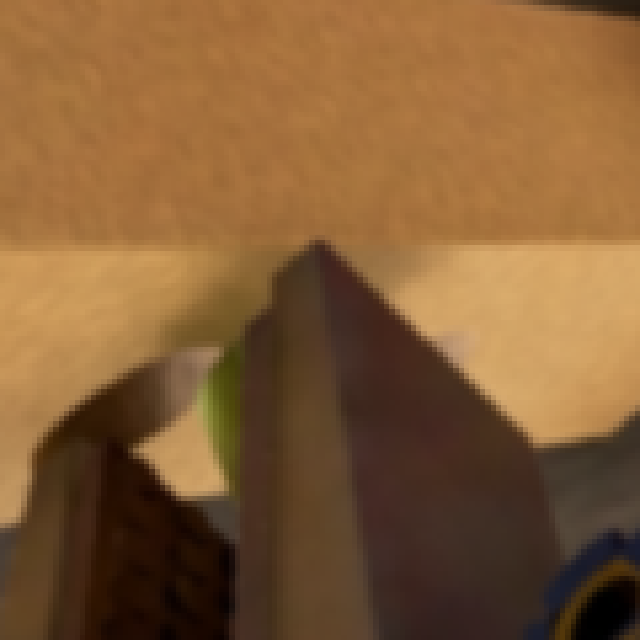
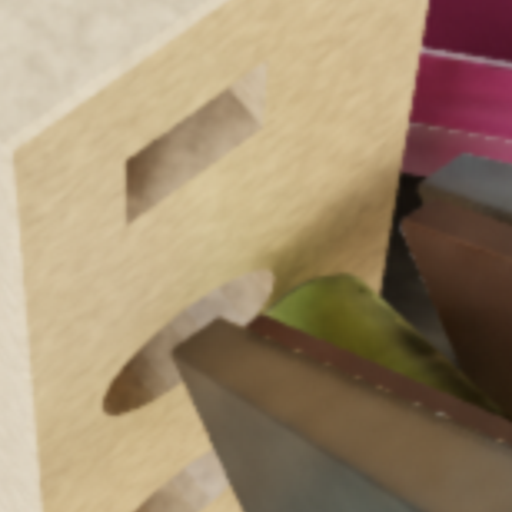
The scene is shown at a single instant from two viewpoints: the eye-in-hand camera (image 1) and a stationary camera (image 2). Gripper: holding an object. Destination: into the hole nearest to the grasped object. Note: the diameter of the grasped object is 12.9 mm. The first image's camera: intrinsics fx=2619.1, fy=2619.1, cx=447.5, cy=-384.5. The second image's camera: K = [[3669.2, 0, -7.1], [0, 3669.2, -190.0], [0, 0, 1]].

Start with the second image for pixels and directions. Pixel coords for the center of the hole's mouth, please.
[188, 343]
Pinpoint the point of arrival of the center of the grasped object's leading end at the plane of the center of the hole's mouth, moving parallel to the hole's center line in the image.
[274, 312]
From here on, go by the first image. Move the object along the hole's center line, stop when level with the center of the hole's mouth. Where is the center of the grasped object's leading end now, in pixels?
[263, 339]
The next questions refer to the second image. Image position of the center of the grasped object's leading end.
[294, 336]
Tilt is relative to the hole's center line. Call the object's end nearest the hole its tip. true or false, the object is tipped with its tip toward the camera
false
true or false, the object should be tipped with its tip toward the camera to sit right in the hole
true
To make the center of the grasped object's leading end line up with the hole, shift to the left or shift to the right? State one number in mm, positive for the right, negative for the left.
-6
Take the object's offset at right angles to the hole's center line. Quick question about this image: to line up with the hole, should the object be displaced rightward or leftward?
It should be displaced leftward.
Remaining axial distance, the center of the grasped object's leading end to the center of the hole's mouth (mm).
2 mm
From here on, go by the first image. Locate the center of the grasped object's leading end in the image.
[279, 366]
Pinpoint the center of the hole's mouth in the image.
[129, 412]
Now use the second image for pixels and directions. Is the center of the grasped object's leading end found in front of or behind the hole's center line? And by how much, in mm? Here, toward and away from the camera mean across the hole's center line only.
behind, 9 mm
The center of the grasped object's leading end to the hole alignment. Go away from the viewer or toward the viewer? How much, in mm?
toward, 9 mm
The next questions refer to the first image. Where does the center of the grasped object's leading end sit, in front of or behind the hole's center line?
behind
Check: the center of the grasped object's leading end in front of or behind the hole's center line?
behind
